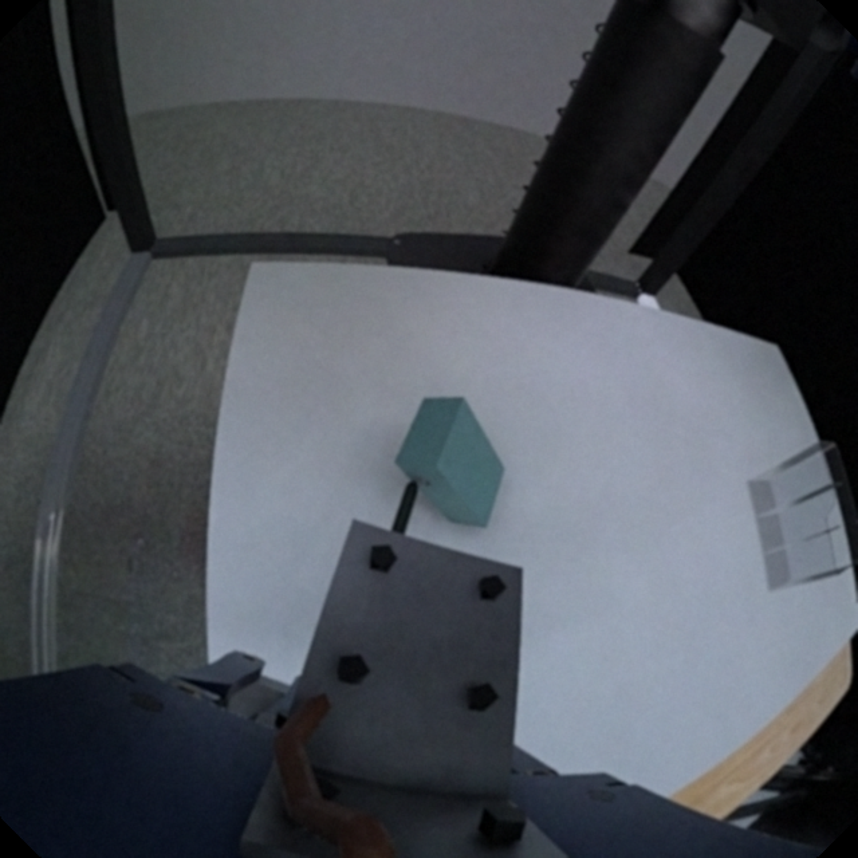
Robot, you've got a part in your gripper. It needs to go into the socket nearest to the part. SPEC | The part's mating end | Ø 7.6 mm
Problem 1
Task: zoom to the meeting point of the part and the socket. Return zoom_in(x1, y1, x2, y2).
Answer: zoom_in(340, 430, 480, 570)
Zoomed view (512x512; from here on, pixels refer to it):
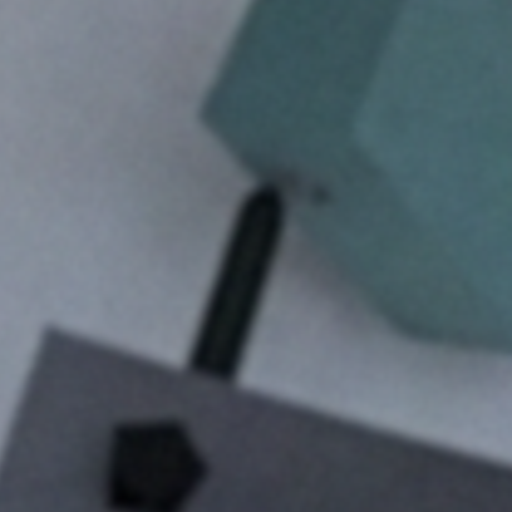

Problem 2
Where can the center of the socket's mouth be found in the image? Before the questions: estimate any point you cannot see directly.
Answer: (301, 188)

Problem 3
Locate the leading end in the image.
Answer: (270, 187)

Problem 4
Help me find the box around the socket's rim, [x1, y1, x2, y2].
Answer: [272, 172, 329, 203]

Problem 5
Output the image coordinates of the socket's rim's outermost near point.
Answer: (305, 177)

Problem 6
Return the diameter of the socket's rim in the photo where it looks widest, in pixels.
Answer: 61 px

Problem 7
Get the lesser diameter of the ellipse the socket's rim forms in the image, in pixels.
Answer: 22 px

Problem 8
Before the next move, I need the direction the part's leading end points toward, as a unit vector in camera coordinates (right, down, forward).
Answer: [0.23, -0.71, 0.67]

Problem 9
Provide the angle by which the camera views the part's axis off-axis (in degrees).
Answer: 56°

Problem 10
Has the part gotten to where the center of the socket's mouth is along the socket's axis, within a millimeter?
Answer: yes

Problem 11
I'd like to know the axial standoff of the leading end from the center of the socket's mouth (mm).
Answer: 0.6 mm

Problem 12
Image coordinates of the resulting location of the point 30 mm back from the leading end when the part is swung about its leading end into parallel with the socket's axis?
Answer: (192, 371)

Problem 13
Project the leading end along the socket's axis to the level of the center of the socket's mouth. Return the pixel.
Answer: (272, 183)

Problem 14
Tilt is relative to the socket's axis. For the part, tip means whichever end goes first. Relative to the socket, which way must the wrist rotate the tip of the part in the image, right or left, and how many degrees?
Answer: Right, 4 degrees

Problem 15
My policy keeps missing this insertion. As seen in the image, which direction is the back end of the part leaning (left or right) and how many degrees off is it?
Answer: Right, 4 degrees

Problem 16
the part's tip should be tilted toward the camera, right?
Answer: yes

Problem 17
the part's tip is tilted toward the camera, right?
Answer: no

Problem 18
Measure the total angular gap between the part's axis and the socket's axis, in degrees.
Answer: 14°
